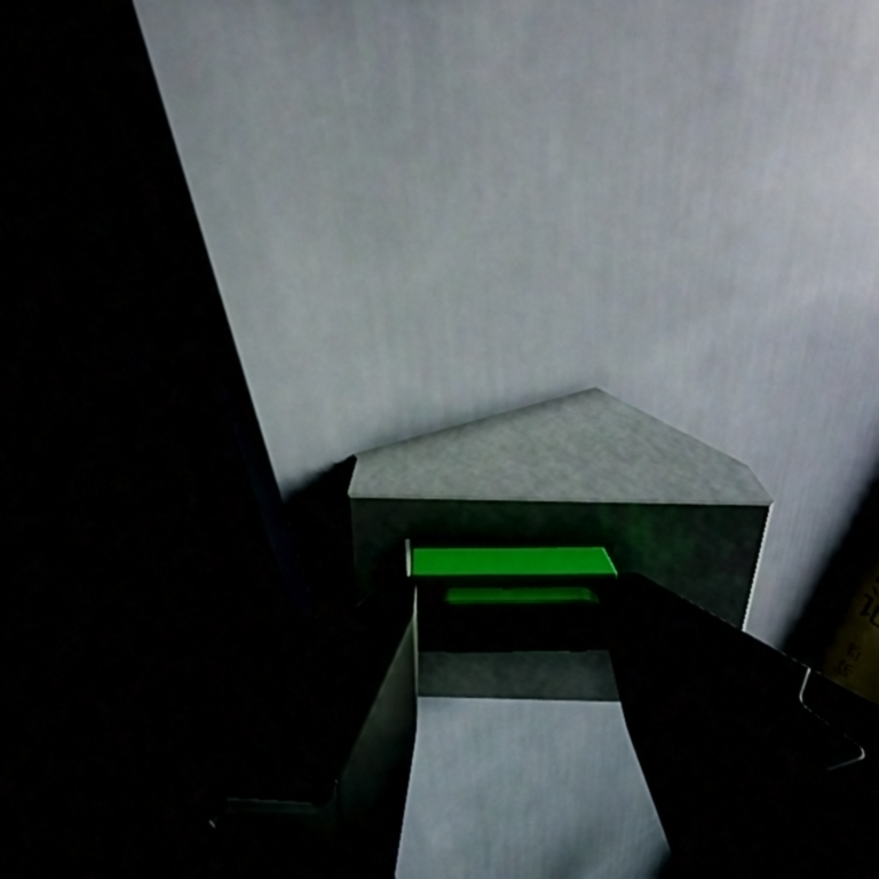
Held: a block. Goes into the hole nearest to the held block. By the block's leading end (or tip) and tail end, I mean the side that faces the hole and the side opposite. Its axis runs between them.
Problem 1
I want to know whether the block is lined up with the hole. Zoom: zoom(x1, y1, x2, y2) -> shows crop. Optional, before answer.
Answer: zoom(220, 380, 600, 760)
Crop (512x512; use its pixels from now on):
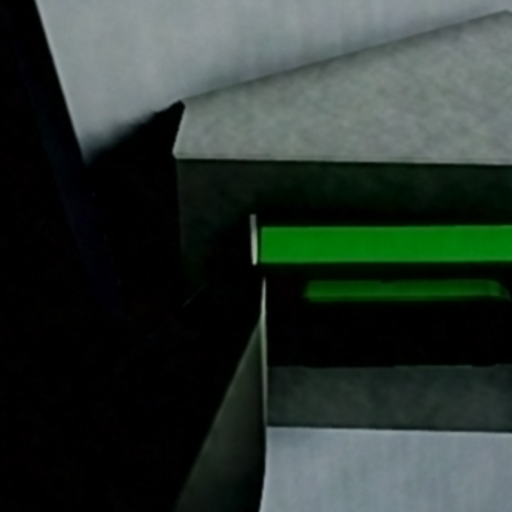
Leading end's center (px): [389, 274]
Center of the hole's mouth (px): [388, 277]
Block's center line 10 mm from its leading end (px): [398, 324]
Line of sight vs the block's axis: 31°
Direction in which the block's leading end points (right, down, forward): [-0.01, -0.33, 0.94]
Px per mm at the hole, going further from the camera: 6.7
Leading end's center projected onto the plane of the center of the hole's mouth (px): [386, 240]
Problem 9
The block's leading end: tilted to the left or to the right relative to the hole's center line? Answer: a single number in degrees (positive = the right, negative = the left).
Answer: -3
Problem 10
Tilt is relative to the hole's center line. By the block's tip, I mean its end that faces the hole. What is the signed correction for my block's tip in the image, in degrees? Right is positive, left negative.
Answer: 3°
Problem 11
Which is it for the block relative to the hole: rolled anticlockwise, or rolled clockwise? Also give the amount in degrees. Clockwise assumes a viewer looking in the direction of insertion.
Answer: Anticlockwise, 1°
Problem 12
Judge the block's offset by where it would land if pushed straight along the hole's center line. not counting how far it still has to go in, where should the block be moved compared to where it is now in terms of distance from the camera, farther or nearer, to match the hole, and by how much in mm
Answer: farther, 5 mm
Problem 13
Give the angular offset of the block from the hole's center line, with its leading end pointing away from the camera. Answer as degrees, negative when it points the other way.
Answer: 6
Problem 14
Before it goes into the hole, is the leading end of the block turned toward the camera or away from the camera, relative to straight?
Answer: away
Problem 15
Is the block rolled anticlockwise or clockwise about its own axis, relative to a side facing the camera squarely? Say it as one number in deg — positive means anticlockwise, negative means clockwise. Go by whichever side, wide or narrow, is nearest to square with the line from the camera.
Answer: -11
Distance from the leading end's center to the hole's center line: 5 mm
